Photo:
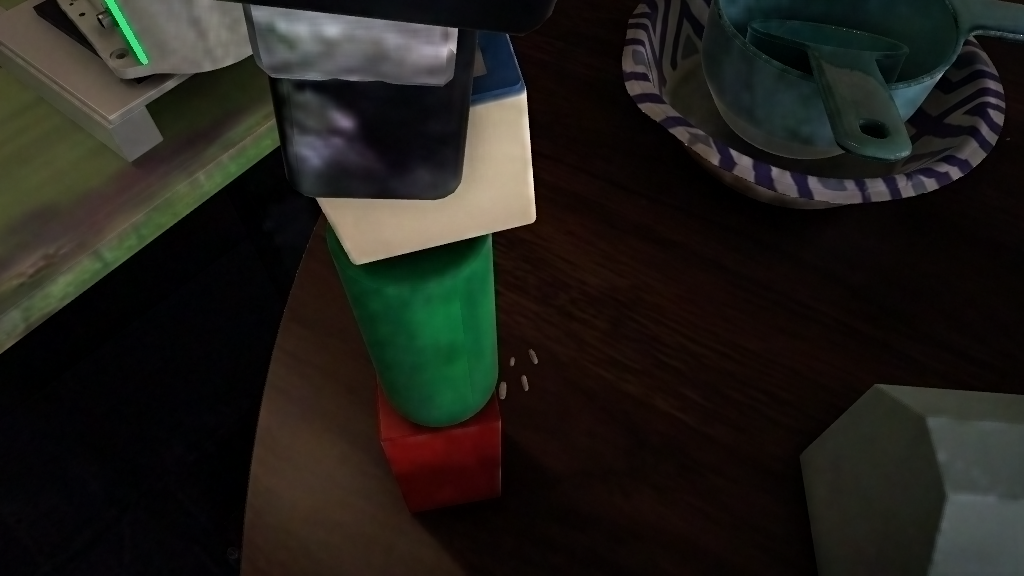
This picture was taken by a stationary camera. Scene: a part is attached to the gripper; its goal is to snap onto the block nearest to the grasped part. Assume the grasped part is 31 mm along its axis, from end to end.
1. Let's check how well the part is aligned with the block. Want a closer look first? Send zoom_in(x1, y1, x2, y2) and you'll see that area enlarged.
zoom_in(190, 0, 550, 360)
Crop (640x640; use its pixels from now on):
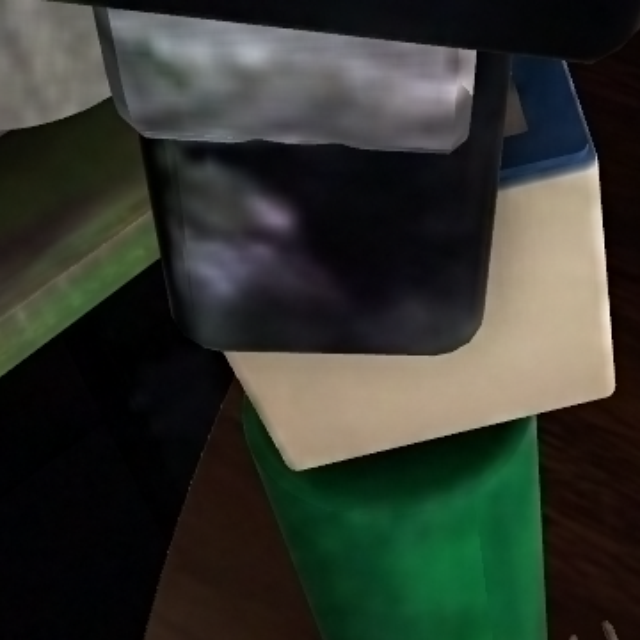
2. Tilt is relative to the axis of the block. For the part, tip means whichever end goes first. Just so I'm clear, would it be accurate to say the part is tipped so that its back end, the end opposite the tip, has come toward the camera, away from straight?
Yes
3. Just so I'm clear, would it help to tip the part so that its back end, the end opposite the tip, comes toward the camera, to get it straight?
No
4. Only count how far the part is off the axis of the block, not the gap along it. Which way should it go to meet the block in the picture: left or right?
Left
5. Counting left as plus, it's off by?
-4.8 mm
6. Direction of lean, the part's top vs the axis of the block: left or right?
left
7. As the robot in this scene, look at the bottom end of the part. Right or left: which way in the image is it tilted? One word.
right
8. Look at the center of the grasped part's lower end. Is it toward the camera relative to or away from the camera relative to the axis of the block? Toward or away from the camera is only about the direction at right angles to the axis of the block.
away
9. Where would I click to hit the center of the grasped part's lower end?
[426, 307]
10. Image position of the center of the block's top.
[388, 387]
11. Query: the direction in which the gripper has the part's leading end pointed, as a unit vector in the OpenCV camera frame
[0.08, 0.46, 0.88]
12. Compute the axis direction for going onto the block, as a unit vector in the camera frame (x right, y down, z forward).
[-0.01, 0.55, 0.84]
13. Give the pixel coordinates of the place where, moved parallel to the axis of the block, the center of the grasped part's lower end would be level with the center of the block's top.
[430, 341]
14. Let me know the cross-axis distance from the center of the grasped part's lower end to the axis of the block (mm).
7.0 mm
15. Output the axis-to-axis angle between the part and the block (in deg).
7°
